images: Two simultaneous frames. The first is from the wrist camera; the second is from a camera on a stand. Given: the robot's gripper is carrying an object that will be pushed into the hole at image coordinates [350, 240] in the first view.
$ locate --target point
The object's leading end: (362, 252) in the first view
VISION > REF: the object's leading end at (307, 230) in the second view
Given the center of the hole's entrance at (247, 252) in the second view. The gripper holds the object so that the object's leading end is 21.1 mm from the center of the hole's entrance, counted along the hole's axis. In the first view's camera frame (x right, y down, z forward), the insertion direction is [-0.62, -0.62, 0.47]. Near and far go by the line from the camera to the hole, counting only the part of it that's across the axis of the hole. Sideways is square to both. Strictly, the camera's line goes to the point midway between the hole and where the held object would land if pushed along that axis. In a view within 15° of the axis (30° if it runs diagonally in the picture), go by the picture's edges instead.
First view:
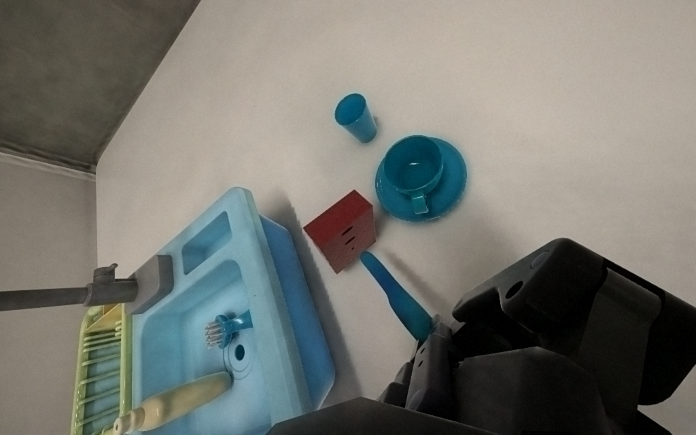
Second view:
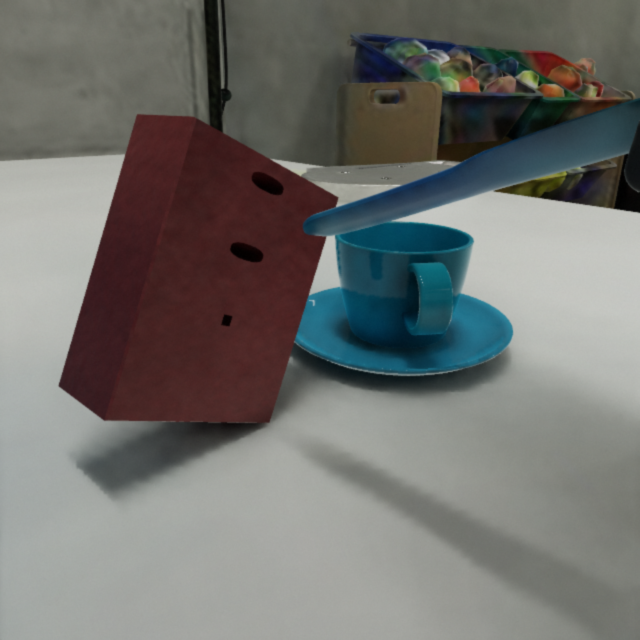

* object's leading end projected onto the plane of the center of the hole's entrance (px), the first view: (347, 237)
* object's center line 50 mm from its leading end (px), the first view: (397, 294)
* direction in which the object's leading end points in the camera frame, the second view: [-0.72, 0.11, 0.68]
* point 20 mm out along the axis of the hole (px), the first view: (363, 255)
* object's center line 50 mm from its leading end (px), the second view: (487, 175)
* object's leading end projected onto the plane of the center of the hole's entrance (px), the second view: (253, 219)
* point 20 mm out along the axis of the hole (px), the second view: (297, 266)
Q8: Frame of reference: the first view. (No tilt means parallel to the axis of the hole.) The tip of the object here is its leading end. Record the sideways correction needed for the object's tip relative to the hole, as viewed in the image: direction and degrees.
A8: Left, 2.4°
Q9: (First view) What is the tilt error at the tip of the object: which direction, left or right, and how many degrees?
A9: Right, 2.4°
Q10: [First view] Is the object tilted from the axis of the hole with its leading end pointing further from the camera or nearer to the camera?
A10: further
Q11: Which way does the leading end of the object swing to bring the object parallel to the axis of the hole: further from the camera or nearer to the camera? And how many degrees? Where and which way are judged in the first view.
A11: nearer, 21.1°
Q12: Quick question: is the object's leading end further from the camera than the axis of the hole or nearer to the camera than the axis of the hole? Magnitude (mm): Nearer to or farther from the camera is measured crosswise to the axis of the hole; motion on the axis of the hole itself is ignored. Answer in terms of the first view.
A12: nearer, 9.5 mm
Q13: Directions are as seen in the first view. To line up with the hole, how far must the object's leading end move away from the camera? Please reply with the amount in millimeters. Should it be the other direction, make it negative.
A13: 9.5
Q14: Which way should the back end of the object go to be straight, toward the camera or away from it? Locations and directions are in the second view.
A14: Away from the camera, by 4.5°.
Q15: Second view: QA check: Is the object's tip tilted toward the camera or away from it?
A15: The tip is tilted 4.5° away from the camera.
